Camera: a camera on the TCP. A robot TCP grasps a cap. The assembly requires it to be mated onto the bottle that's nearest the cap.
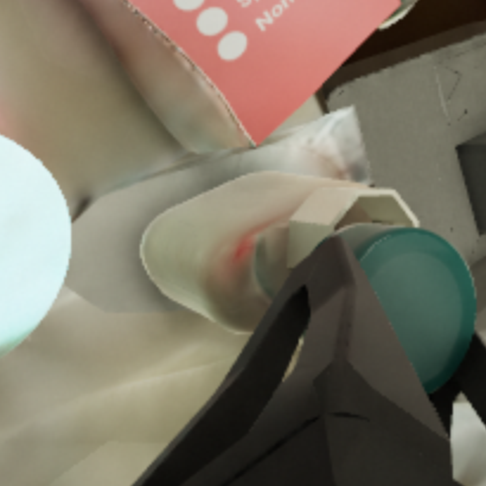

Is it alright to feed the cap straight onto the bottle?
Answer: Not yet. Tilt the cap's back end 8° to the far side, pivoting on its leading end. Move the cap 12.6 mm toward the top of the picture and 4.6 mm to the far side. Then push it straight on.
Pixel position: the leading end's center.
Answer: (362, 300)
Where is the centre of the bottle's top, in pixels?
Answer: (375, 247)
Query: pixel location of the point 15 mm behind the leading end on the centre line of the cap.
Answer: (395, 309)
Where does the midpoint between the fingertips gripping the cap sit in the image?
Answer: (383, 294)
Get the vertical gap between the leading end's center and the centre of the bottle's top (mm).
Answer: 4.9
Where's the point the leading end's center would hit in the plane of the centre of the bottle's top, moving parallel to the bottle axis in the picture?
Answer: (350, 297)
